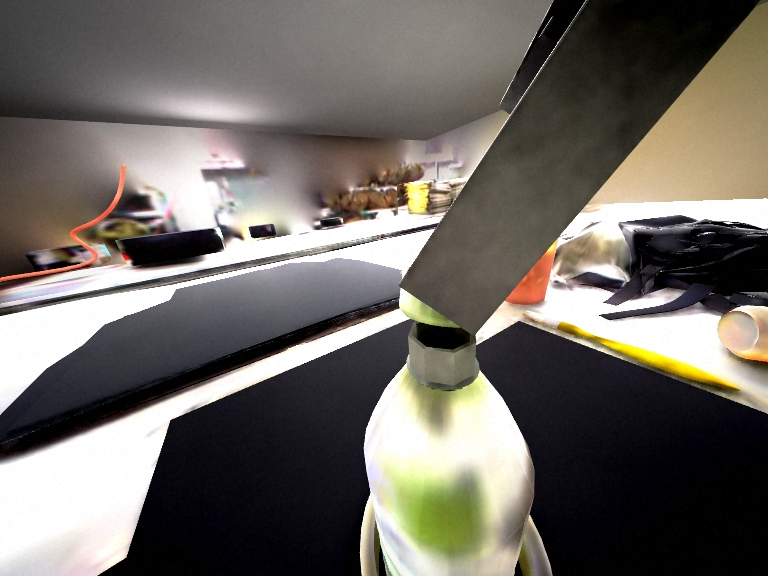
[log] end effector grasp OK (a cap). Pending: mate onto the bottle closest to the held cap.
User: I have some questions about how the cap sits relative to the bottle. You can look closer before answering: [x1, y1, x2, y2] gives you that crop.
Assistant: [360, 260, 500, 400]
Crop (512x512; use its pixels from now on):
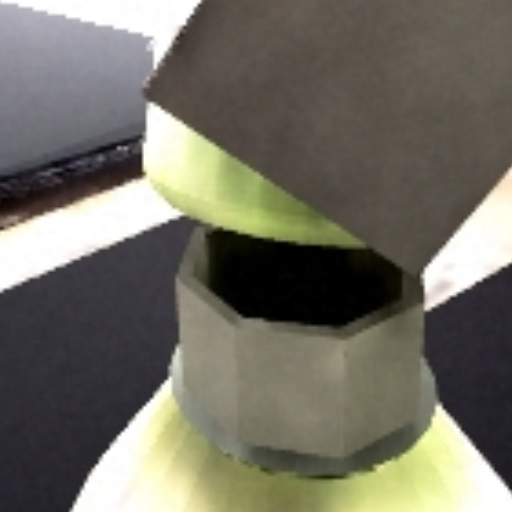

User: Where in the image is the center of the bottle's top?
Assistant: (299, 262)

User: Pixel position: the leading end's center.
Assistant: (290, 199)

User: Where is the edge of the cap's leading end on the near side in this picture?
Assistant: (294, 246)

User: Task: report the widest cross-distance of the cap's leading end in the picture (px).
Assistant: 305 px

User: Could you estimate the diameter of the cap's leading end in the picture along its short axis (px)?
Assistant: 78 px

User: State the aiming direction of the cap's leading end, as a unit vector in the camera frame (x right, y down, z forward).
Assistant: [-0.07, 0.98, 0.17]

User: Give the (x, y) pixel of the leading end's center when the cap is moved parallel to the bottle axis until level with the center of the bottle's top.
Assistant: (290, 246)

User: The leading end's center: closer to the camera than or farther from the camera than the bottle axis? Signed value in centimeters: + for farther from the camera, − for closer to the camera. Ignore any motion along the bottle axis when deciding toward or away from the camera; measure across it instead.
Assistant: 0.3

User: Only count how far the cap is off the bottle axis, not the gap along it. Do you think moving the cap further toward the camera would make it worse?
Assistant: No

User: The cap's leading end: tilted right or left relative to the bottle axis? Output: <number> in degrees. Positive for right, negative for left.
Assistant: -6

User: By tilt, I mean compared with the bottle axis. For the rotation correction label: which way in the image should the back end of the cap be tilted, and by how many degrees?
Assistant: Left, 6°

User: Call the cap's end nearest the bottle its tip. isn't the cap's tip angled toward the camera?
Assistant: yes
